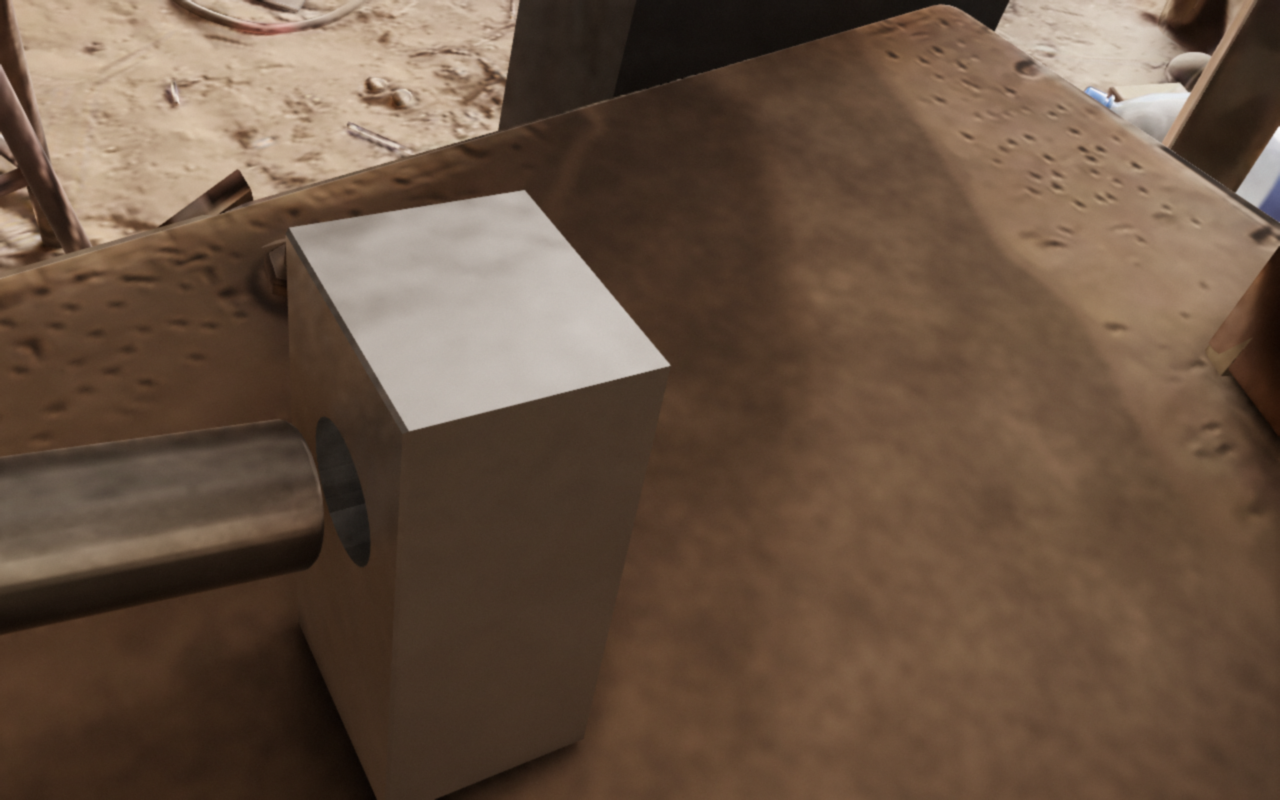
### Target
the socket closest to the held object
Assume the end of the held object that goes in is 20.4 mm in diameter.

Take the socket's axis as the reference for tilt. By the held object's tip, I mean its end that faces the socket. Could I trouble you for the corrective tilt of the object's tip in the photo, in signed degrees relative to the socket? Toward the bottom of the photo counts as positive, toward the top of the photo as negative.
-5°
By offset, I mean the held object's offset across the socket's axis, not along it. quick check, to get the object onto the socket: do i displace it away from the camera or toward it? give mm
away from the camera, 2.2 mm
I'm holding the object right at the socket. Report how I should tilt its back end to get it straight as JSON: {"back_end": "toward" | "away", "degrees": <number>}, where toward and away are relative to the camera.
{"back_end": "away", "degrees": 8}
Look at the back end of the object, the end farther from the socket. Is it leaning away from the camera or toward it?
Toward it
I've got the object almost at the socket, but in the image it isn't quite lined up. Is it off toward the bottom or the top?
top
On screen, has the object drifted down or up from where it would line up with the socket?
Up
